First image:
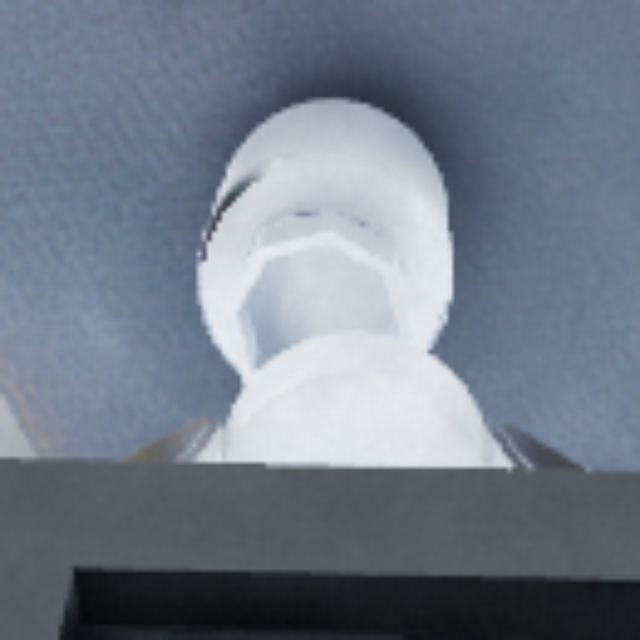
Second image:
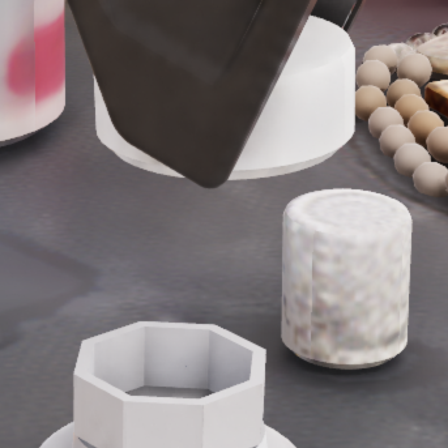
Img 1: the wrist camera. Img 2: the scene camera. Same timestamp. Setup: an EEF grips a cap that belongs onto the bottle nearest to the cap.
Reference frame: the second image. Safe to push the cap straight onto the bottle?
No. Swing the cap's rear end 2 degrees right, pivoting on its leading end. Shift the cap 5 mm left and 3 mm to the near side. Then push it straight on.
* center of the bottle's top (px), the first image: [318, 324]
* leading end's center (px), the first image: [355, 463]
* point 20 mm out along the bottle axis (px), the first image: [310, 402]
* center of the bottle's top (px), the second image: [171, 361]
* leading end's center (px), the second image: [225, 141]
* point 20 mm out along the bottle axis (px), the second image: [174, 189]
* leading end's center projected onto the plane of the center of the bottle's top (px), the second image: [219, 350]
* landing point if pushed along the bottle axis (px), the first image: [359, 359]
